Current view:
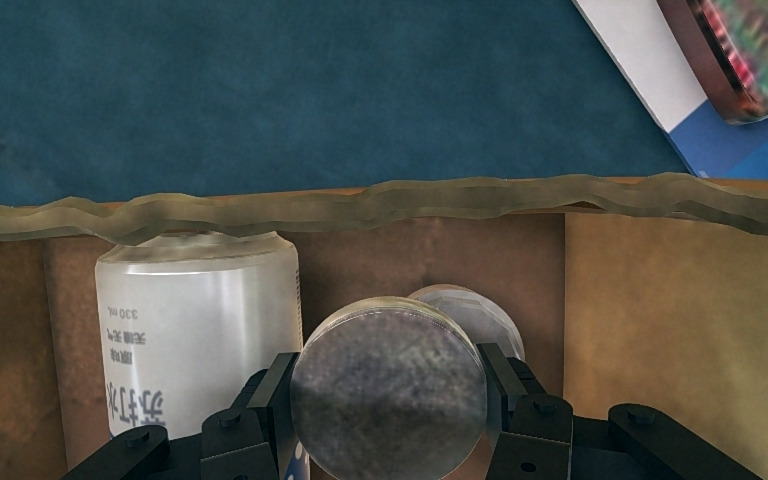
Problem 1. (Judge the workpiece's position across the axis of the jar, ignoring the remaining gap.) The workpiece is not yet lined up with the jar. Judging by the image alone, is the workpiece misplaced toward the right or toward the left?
Toward the left
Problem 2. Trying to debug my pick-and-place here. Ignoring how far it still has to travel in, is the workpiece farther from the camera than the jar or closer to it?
Closer
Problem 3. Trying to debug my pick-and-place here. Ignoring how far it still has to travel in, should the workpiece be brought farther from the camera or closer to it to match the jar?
Farther
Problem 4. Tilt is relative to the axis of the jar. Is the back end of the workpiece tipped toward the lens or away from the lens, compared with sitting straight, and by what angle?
Away from the lens, 4°
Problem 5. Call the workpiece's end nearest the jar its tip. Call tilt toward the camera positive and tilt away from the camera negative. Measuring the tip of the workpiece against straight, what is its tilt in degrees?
+4°
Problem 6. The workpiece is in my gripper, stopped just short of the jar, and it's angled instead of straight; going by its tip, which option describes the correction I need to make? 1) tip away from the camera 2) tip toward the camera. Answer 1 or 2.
1
